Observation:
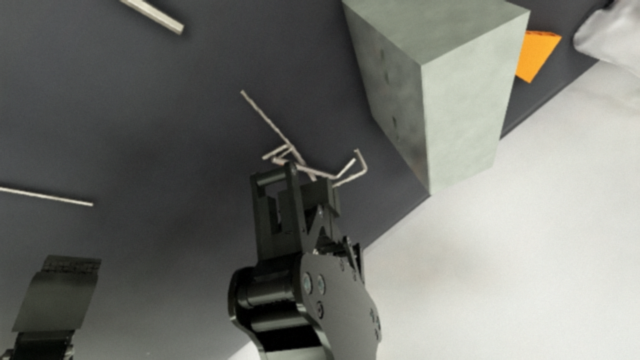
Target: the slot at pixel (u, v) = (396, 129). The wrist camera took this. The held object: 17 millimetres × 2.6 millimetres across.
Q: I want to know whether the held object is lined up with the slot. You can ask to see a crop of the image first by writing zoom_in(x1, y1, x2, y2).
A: zoom_in(310, 90, 470, 250)
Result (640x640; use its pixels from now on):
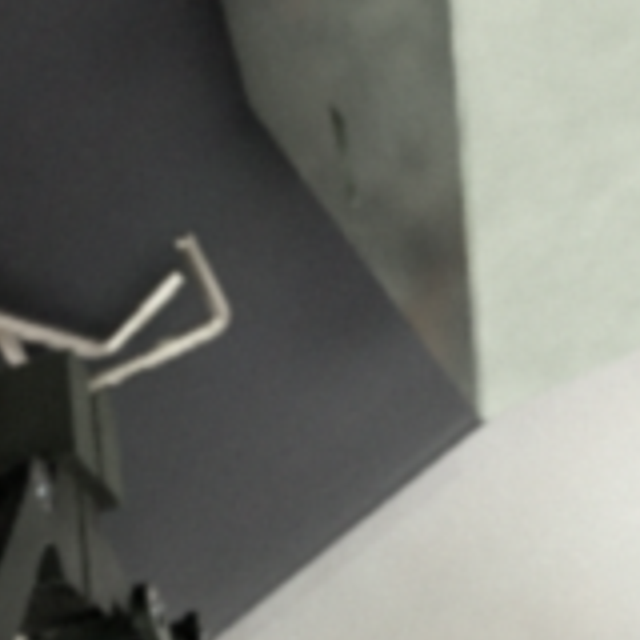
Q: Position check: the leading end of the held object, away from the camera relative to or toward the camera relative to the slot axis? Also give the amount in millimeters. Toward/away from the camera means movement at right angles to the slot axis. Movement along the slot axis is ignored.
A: toward, 12.7 mm
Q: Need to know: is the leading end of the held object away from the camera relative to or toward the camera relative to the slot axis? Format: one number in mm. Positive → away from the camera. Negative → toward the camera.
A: -12.7
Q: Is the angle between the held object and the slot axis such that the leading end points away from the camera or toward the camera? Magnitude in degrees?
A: toward, 5°
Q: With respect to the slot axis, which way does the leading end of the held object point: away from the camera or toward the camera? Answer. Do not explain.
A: toward
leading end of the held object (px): (213, 277)
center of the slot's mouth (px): (345, 158)
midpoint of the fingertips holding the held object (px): (31, 375)
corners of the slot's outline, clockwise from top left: (328, 100), (343, 118), (360, 212), (346, 195)
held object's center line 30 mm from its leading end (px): (8, 377)
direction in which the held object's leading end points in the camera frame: [0.88, -0.43, -0.18]
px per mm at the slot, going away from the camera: 1.8
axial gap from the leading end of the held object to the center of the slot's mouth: 24.4 mm
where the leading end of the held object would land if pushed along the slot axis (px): (388, 192)
